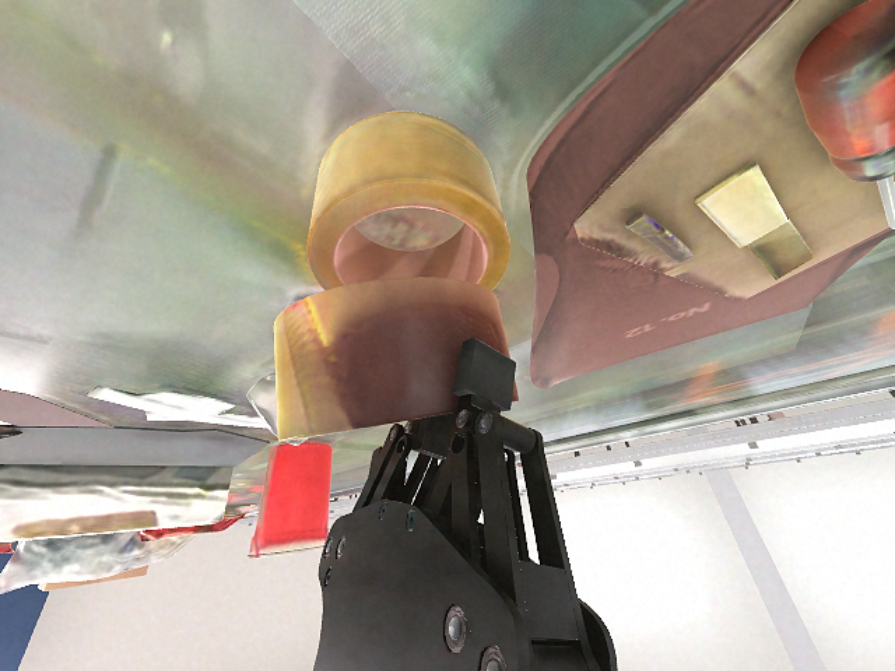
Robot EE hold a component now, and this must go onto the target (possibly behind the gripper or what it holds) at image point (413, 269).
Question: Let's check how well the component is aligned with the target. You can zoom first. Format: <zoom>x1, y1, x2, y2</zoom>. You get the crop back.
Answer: <zoom>0, 0, 540, 540</zoom>
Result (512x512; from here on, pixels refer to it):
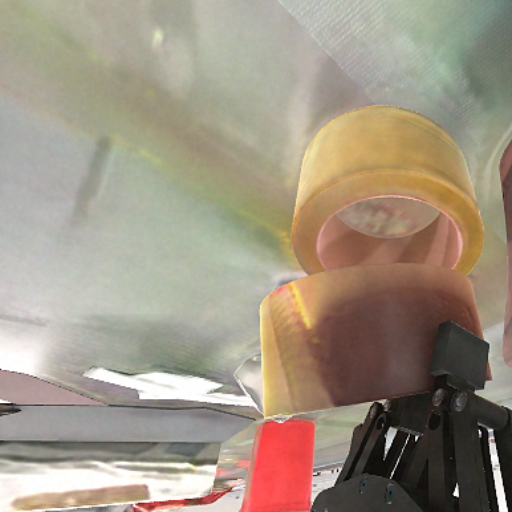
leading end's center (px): x=373, y=306
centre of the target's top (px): x=391, y=255
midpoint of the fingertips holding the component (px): x=444, y=343
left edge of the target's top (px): x=293, y=256
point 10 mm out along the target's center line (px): x=392, y=269
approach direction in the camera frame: [-0.10, -0.87, 0.49]
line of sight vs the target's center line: 49°
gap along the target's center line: 37.0 mm
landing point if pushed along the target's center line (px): x=372, y=250
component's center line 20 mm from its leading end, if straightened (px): x=373, y=342

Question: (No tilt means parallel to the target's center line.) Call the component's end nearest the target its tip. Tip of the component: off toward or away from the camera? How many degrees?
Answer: Toward, 15°

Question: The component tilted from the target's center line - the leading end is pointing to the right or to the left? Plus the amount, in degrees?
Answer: 5° left

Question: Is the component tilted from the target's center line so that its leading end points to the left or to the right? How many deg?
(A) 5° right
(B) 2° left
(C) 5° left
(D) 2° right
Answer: C

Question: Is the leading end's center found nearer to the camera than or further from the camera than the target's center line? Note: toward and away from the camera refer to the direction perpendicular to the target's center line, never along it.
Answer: nearer

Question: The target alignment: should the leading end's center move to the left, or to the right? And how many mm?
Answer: 10.9 mm right

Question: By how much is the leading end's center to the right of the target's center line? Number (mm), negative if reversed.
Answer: -10.9
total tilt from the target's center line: 16°
